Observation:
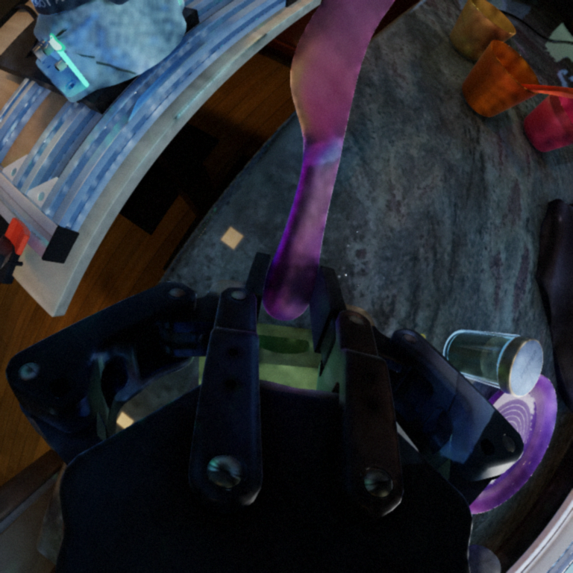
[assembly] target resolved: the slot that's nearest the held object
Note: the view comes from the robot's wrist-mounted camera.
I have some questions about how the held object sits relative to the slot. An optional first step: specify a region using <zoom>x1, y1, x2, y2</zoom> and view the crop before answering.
<zoom>140, 160, 370, 390</zoom>
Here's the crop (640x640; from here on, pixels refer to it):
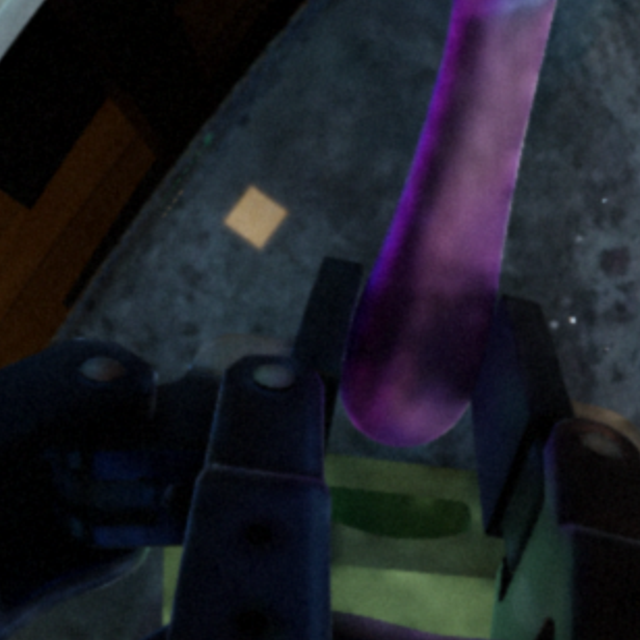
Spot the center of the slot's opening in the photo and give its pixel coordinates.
(399, 515)
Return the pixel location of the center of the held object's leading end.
(397, 435)
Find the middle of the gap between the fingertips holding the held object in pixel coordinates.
(420, 329)
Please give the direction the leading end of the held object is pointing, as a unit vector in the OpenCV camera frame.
[-0.18, 0.77, 0.62]
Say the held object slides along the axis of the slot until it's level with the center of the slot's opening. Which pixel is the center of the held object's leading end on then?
(379, 505)
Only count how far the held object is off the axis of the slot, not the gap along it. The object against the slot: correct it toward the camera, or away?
toward the camera
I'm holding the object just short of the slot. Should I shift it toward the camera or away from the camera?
I should shift it toward the camera.
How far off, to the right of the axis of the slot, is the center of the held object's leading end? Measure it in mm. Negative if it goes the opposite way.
-4.2
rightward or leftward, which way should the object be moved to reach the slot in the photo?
rightward
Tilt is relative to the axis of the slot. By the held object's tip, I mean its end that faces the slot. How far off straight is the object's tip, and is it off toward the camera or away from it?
10°, away from the camera
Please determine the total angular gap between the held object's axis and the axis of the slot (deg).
10°
